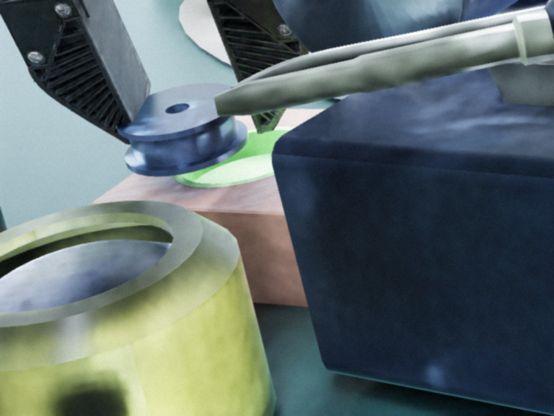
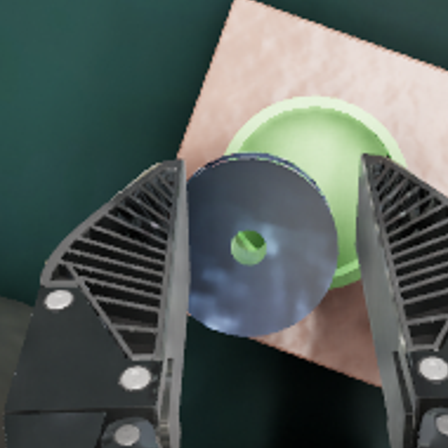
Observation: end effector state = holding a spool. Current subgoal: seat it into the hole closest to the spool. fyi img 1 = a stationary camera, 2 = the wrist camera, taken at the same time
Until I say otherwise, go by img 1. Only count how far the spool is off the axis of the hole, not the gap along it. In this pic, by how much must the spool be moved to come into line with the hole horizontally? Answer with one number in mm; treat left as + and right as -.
-18 mm

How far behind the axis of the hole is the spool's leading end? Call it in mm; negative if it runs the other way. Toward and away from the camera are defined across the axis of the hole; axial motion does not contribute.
-3

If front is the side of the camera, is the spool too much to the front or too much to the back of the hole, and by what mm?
Too much to the front, 3 mm.

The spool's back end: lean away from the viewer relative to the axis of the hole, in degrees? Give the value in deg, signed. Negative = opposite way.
-2.3

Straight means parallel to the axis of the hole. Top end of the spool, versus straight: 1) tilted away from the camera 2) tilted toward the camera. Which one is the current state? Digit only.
2

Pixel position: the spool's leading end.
(187, 148)

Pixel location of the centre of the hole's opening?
(244, 156)

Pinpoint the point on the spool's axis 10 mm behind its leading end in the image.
(180, 120)

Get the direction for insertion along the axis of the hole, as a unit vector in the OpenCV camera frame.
[0.22, 0.90, 0.37]

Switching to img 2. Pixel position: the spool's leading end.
(250, 234)

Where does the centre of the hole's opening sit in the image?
(313, 193)

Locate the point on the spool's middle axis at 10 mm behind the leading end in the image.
(249, 243)

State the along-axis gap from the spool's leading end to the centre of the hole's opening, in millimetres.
8

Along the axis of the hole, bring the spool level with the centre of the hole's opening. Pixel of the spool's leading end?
(252, 229)

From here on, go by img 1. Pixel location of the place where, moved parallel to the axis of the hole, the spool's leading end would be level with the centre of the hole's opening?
(193, 172)

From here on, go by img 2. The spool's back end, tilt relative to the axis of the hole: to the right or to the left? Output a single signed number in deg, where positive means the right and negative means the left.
1.0
